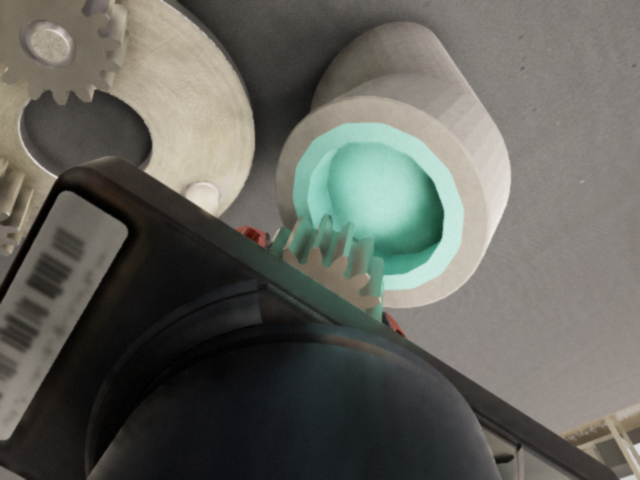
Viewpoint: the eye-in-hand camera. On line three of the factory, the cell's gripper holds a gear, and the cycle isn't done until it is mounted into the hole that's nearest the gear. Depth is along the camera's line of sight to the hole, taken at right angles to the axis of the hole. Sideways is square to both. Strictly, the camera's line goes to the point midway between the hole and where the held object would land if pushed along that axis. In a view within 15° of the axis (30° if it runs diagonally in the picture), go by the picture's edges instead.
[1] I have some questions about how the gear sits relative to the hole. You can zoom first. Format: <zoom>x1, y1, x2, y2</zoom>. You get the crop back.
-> <zoom>210, 10, 550, 350</zoom>
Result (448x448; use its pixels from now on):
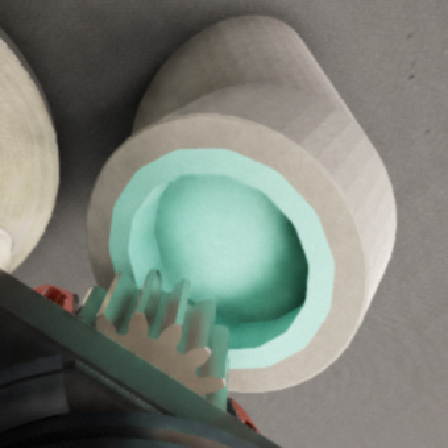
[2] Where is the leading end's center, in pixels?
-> (149, 343)
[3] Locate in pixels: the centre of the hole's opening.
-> (213, 266)
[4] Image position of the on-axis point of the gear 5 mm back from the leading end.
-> (146, 352)
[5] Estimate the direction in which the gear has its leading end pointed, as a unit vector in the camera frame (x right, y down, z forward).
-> [0.14, -0.42, 0.90]
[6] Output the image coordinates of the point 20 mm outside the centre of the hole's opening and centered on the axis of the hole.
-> (179, 302)
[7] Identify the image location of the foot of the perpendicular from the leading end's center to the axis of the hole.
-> (197, 283)
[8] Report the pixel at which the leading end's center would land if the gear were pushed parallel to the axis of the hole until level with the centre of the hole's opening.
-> (165, 325)
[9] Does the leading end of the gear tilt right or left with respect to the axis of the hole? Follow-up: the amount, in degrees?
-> left, 13°
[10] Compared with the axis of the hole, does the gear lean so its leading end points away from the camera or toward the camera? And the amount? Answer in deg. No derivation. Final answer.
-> away, 16°
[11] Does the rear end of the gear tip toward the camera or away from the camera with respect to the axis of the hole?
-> toward
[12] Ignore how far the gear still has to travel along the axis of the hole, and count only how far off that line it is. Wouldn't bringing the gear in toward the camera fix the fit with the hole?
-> Yes
